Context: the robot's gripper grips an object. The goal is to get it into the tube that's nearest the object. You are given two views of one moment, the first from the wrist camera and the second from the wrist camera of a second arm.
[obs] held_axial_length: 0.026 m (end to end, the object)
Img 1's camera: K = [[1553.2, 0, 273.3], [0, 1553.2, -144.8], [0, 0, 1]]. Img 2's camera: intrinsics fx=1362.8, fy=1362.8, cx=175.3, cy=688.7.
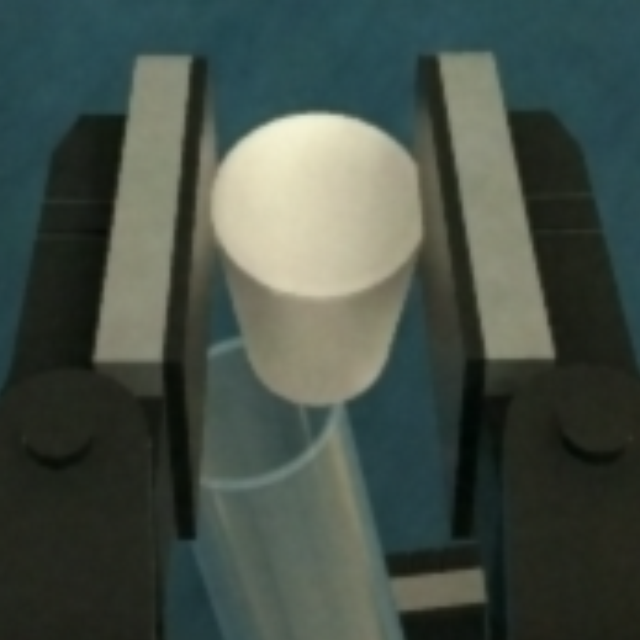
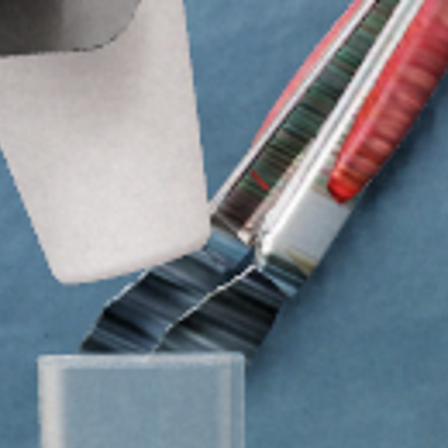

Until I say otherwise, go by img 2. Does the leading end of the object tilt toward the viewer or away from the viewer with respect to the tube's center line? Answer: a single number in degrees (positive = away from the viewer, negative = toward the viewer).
11
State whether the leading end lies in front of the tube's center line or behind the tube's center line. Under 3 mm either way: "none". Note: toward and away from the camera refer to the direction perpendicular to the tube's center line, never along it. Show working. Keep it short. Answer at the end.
Img 2: leading end at [134, 261], tube at [141, 354]
Img 1: leading end at [317, 341], tube at [246, 404]
Let g be the gap along the axis, d the offset away from img 2's camera, and s the offset to the right in img 2
s ≈ -0.6 mm
In img 2 it looks 8.4 mm out along the axis: 1.0 g = 8.4
In img 1 it looks 9.0 mm across the axis (right is positive): -0.97 d + 0.24 s = 9.0
Solving: g = 8.4 mm, d = -9.4 mm
=> in front
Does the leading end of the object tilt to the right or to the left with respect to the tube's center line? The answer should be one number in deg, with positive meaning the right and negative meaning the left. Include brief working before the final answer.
Leading end at [134, 261]
10 mm back along its center line: [105, 150]
If it were straight, that would be at [132, 147]
The difference has a component of 27.1 px to the left
At about 10.99 px/mm, that's 27.1 / 10.99 = 2.5 mm
Its tail end leans asin(2.5 / 10) = 14° that way, so its leading end points to the right
=> 14
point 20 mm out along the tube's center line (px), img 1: [207, 270]
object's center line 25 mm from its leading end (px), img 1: [318, 205]
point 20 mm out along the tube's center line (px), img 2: [138, 144]
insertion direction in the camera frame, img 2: [0.01, 0.97, 0.24]
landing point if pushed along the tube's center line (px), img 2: [135, 354]
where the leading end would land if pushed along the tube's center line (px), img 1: [331, 396]
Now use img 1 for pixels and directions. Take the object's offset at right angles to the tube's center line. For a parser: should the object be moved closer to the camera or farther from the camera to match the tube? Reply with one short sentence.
It should be moved farther from the camera.
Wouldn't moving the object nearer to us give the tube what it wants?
No
